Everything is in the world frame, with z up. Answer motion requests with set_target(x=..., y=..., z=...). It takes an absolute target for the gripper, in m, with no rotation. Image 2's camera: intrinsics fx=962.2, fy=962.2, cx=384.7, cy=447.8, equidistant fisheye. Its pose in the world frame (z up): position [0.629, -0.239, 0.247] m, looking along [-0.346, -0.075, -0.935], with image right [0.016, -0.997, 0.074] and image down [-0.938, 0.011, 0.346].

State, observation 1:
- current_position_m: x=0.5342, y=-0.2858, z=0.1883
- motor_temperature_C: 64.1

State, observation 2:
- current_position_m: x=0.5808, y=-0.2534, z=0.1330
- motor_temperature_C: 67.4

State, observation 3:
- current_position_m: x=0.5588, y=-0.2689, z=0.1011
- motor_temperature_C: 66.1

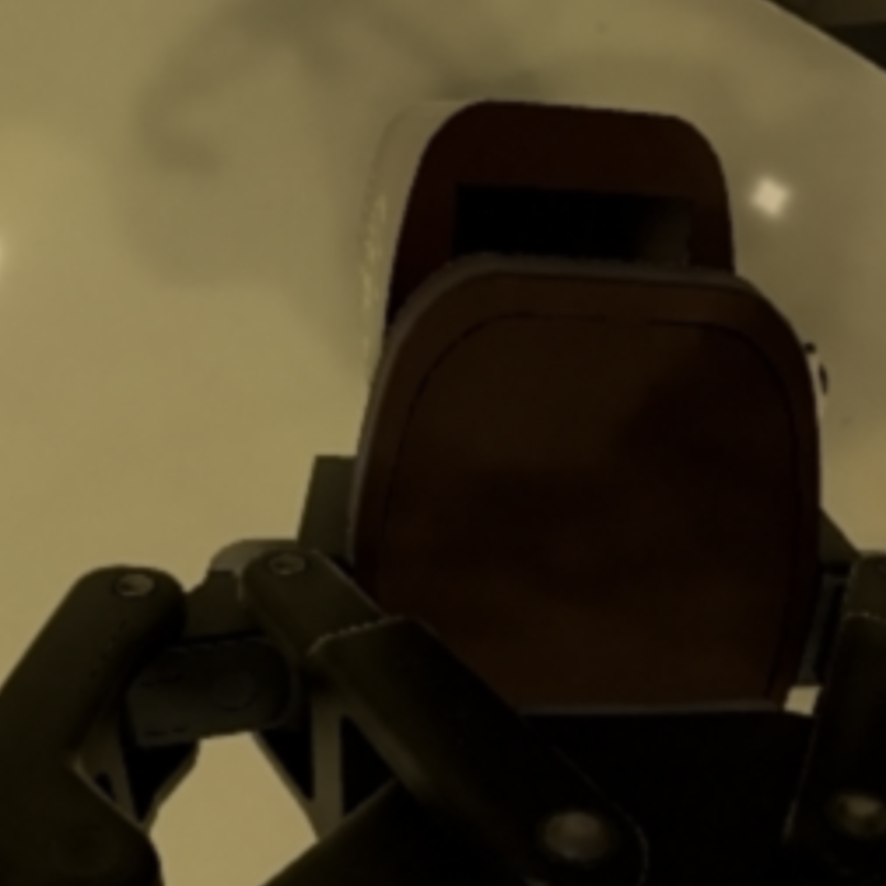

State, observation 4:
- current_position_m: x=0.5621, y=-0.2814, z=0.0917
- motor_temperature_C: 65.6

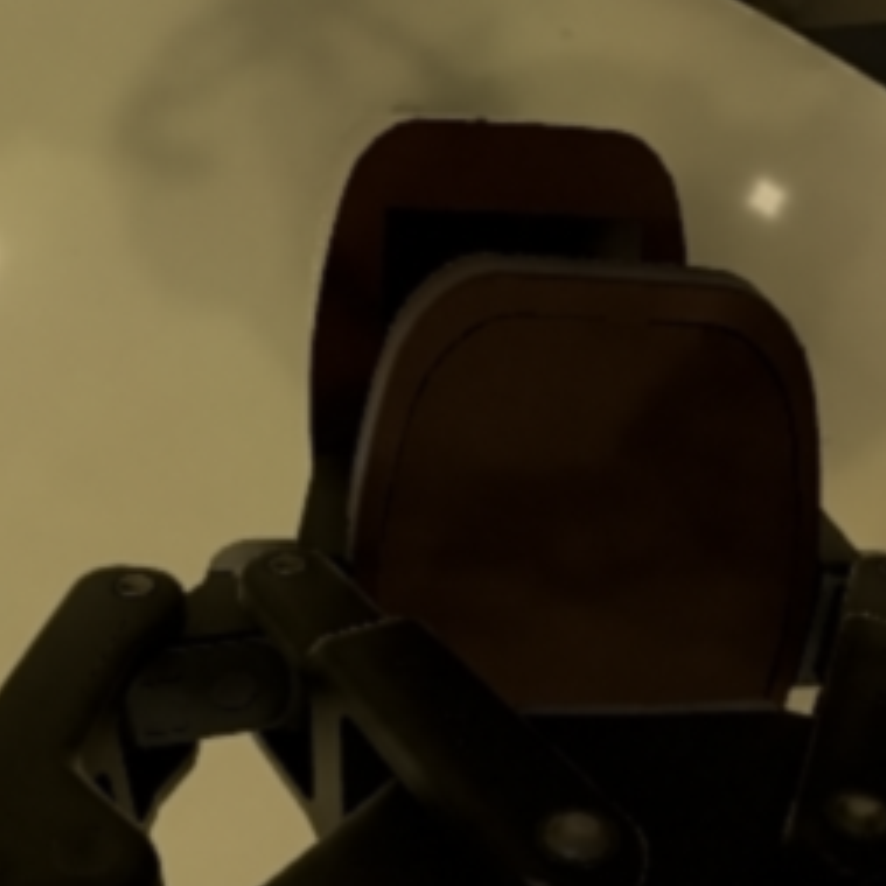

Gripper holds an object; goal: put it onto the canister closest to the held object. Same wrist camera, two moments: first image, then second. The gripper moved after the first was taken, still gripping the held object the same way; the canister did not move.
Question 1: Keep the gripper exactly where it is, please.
set_target(x=0.5621, y=-0.2814, z=0.0917)

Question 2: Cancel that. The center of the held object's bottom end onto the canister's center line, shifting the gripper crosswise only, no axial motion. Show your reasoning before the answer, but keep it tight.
Now at x=0.5621, y=-0.2814, z=0.0917
Move by x=0.0212, y=0.0076, z=0.0000
x: 0.5621 + 0.0212 = 0.5833
y: -0.2814 + 0.0076 = -0.2738
z: 0.0917 + 0.0000 = 0.0917
So: set_target(x=0.5833, y=-0.2738, z=0.0917)
